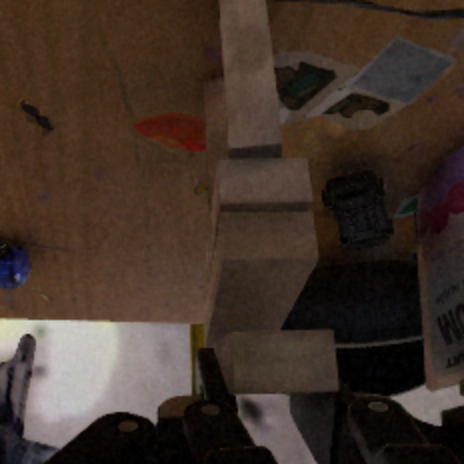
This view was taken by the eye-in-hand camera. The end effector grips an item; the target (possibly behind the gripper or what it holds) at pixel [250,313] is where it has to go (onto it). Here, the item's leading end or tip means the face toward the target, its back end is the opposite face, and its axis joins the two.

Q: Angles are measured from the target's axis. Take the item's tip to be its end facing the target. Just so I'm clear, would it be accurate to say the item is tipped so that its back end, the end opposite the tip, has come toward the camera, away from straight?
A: No
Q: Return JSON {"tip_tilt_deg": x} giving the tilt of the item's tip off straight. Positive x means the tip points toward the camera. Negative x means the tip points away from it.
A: {"tip_tilt_deg": 14}
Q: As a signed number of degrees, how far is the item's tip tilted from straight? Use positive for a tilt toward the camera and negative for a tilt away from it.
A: +14°
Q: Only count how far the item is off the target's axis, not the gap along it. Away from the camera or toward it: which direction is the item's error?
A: Toward the camera.
